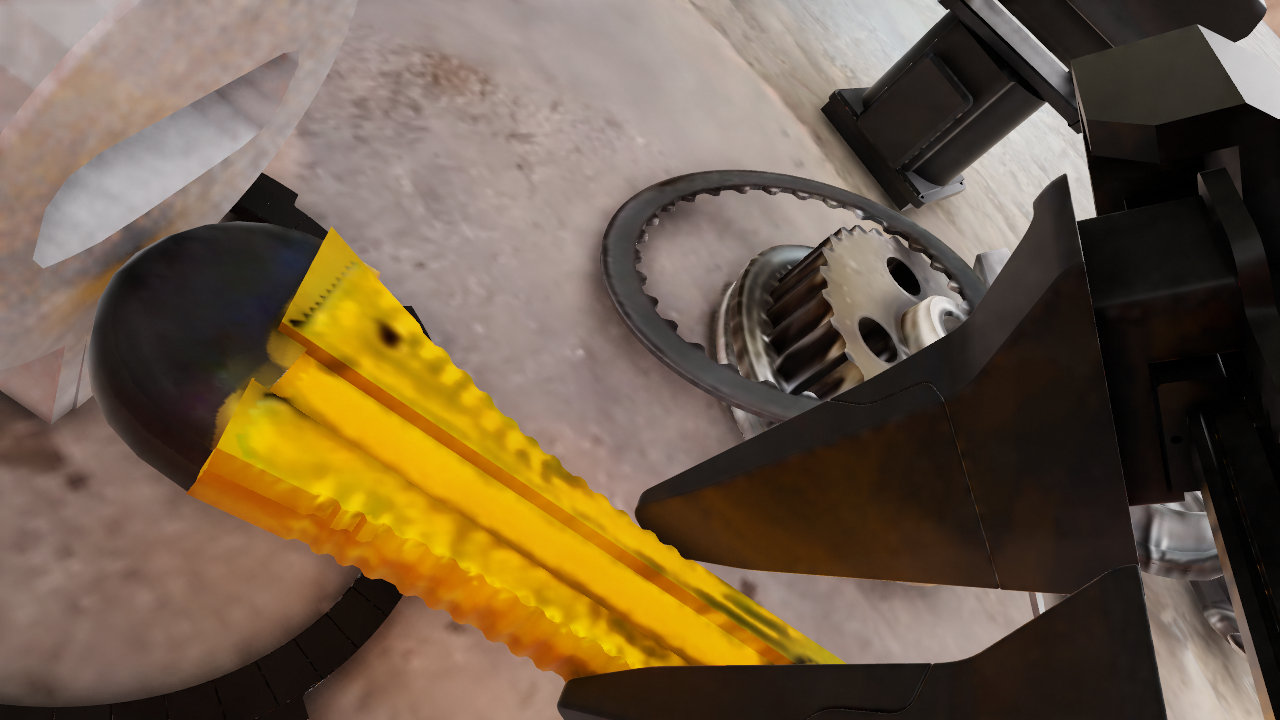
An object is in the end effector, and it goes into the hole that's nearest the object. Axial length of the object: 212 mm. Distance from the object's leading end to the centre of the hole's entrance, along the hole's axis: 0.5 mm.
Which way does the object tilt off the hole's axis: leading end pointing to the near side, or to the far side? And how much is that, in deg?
Far side, 3 degrees
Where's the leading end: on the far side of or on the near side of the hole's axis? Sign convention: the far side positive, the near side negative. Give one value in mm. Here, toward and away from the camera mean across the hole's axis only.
14.7
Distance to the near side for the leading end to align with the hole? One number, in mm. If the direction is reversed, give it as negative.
14.7
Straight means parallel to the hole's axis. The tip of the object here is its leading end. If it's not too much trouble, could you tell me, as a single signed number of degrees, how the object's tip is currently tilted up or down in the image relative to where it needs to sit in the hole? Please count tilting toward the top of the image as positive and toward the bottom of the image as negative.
-3°
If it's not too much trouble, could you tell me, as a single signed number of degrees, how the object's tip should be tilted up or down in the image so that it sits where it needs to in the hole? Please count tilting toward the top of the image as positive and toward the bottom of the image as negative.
+3°
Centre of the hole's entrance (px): (181, 152)
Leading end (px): (132, 266)
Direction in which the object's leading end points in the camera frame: [-0.81, -0.57, -0.15]
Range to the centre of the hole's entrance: 12.3 cm
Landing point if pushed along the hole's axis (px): (129, 264)
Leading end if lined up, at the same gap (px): (185, 154)
